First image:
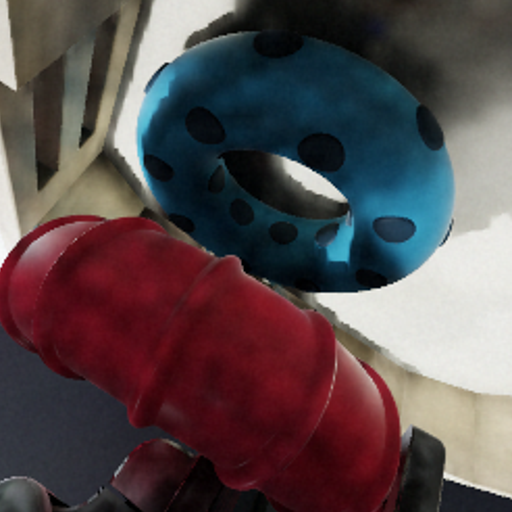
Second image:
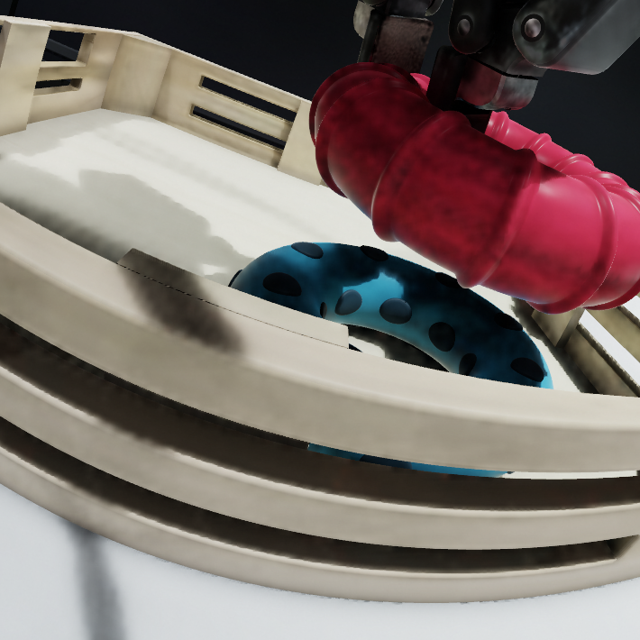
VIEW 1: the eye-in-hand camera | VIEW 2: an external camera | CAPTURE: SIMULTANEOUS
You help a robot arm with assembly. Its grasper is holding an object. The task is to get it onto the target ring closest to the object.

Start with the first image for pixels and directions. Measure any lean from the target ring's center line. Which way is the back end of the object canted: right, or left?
It's canted left.
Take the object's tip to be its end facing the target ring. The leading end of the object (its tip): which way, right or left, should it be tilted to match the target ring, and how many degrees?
Left, 7°
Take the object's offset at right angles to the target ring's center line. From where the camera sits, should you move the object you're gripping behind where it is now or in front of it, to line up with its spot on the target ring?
In front
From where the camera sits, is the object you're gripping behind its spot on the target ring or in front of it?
Behind
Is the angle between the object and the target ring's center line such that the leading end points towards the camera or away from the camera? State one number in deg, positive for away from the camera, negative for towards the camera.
0
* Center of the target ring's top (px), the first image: (266, 228)
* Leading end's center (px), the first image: (228, 318)
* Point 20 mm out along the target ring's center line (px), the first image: (240, 289)
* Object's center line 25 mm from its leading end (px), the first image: (172, 414)
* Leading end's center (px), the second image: (464, 221)
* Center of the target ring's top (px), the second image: (411, 305)
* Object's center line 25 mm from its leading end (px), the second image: (507, 138)
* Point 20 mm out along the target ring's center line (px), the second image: (439, 242)
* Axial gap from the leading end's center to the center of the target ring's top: 27 mm
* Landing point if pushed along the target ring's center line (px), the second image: (426, 306)
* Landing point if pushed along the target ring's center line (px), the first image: (264, 237)
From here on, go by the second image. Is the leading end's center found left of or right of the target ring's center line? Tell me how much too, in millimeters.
Right, 4 mm
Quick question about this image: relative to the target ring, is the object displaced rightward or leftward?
It's displaced rightward.
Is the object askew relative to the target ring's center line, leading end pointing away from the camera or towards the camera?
Away
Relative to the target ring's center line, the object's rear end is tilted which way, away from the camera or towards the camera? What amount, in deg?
Towards, 5°
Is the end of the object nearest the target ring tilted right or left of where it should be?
left
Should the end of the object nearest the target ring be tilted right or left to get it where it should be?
right
